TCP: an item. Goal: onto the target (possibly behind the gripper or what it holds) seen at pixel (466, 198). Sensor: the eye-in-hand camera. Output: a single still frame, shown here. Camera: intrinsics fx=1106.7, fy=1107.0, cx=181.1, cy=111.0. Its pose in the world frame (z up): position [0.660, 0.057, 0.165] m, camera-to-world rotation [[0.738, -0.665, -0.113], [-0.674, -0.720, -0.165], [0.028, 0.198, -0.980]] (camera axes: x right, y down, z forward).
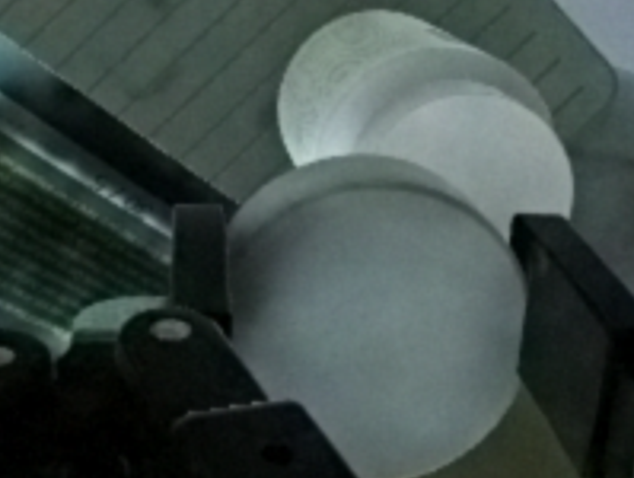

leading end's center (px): (353, 298)
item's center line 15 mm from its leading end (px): (371, 338)
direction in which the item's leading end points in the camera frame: [-0.01, -0.22, 0.98]
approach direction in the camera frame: [-0.03, -0.20, 0.98]
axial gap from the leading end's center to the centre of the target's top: 38 mm
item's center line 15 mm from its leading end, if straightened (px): (372, 336)
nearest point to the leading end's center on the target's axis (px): (534, 265)
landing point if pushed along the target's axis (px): (317, 226)
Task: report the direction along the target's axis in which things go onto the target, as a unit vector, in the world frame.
[0.00, 0.00, -1.00]
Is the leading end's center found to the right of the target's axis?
no
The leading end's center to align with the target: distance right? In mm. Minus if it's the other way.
28
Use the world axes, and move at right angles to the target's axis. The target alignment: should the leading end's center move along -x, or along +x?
+x
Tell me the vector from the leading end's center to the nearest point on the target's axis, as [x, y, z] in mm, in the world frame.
[24.3, -15.1, 0.0]
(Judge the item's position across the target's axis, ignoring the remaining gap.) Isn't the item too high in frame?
No
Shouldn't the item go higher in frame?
Yes
